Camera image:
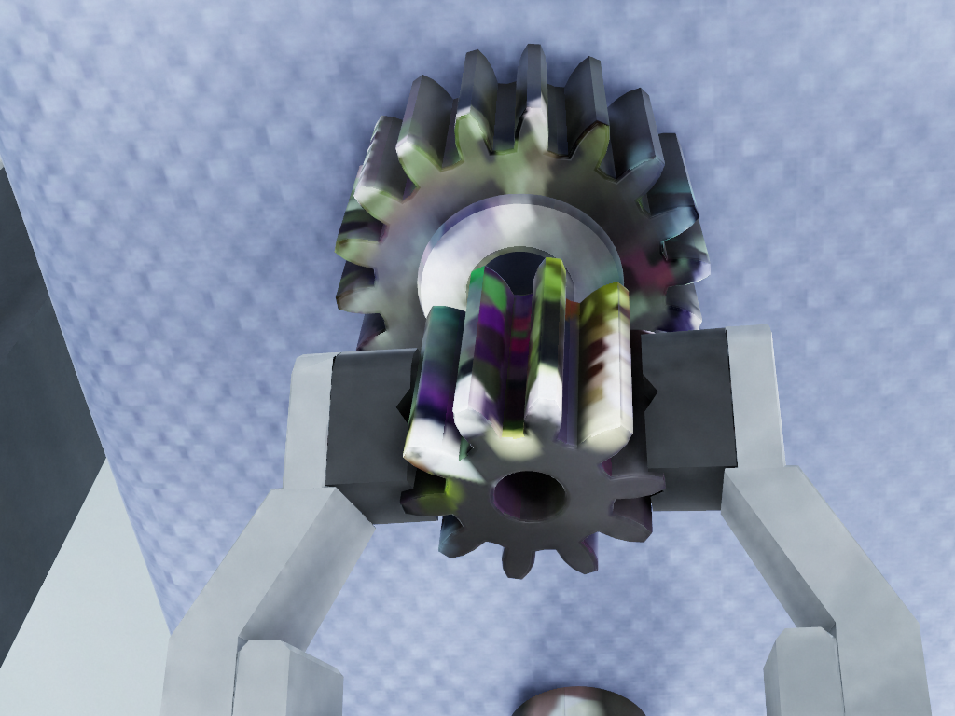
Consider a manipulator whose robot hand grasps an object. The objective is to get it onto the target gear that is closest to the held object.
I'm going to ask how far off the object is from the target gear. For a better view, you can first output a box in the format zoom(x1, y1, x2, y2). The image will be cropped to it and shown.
zoom(300, 0, 850, 550)
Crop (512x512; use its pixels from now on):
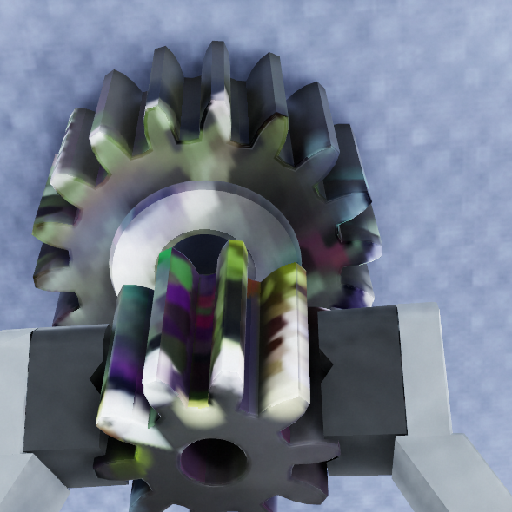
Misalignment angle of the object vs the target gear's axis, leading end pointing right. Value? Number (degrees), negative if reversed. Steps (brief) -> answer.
Leading end at (221, 326)
20 mm back along its center line: (215, 432)
If it were straight, that would be at (222, 416)
The difference has a component of 6.5 px left
At about 8.21 px/mm, that's 6.5 / 8.21 = 0.8 mm
Its rear end leans asin(0.8 / 20) = 2° that way, so its leading end points right
Final answer: 2
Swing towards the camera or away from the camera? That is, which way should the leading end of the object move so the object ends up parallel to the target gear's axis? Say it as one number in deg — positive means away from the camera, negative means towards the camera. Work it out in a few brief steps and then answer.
Leading end at (221, 326)
20 mm back along its center line: (215, 432)
If it were straight, that would be at (222, 416)
The difference has a component of 17.6 px away from the camera
At about 6.46 px/mm, that's 17.6 / 6.46 = 2.7 mm
Its rear end leans asin(2.7 / 20) = 8° that way, so its leading end points towards the camera
Final answer: 8
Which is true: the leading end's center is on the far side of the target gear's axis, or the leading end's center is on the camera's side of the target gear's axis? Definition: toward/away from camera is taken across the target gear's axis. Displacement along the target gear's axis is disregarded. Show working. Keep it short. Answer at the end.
Leading end at (221, 326), target gear at (204, 274)
Gap along the axis ≈ 8.7 mm
Pushed straight on, it lands at (221, 293)
Its miss has a component of 19.1 px away from the camera
Scale that way ≈ 6.02 px/mm
Offset = 19.1 / 6.02 = 3.2 mm
Final answer: Far side
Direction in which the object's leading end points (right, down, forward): [0.08, -0.66, 0.75]
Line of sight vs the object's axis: 41°
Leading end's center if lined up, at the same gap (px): (204, 306)
